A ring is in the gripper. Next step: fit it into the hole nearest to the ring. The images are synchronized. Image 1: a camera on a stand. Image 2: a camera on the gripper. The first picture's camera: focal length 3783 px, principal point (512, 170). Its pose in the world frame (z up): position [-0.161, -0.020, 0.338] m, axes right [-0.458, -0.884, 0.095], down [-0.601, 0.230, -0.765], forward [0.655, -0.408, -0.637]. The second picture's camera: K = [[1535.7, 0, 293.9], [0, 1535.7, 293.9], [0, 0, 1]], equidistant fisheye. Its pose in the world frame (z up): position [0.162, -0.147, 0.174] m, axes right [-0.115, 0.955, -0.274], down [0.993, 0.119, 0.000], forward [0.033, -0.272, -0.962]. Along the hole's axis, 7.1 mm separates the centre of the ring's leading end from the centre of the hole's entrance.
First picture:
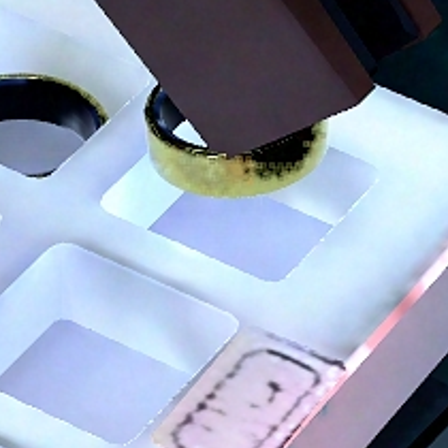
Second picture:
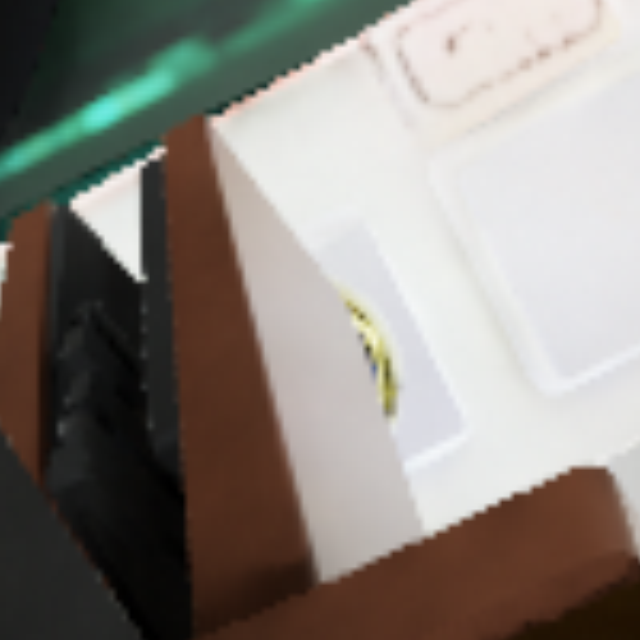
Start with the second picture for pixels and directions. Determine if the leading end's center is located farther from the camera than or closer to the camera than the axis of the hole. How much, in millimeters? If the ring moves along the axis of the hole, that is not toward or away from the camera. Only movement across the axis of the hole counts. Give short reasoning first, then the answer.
The second picture: leading end at (290, 379), hole at (301, 376)
The first picture: leading end at (239, 148), hole at (242, 188)
Let g be the gap along the axis, d the offset away from the second picture's camera, and s the offset downward in the second picture
s ≈ 0.1 mm
In the second picture it looks 1.1 mm out along the axis: 0.27 g + 0.96 d = 1.1
In the first picture it looks 5.1 mm out along the axis: 0.76 g + 0.45 d + 0.46 s = 5.1
Solving: g = 7.2 mm, d = -0.9 mm
=> 0.9 mm closer
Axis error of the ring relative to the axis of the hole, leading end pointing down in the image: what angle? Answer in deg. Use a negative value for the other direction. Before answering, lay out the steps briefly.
Leading end at (290, 379)
10 mm back along its center line: (269, 399)
If it were straight, that would be at (261, 385)
The difference has a component of 15.3 px down in the image
At about 10.55 px/mm, that's 15.3 / 10.55 = 1.5 mm
Its tail end leans asin(1.5 / 10) = 9° that way, so its leading end points up in the image
=> -9
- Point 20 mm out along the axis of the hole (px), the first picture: (249, 68)
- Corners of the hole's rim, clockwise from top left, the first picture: (96, 205), (208, 96), (384, 171), (277, 284)
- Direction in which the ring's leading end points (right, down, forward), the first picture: [0.04, 0.81, 0.58]
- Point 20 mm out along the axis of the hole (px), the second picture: (243, 386)
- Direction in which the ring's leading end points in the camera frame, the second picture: [0.20, -0.13, 0.97]
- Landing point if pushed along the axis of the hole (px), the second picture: (309, 375)
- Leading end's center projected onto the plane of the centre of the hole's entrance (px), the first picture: (236, 190)
